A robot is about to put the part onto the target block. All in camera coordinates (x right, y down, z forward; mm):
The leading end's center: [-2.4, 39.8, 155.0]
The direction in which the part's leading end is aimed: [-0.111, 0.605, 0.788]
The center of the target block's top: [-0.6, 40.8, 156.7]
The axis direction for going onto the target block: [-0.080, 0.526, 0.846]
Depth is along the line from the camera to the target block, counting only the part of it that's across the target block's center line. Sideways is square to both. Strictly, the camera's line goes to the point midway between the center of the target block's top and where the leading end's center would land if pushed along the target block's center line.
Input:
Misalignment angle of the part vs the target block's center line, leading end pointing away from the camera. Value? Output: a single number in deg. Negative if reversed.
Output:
-6
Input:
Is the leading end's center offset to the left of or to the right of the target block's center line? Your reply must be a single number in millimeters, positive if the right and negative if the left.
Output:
-1.9
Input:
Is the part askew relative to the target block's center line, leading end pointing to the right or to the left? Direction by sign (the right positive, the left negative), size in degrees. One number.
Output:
-1
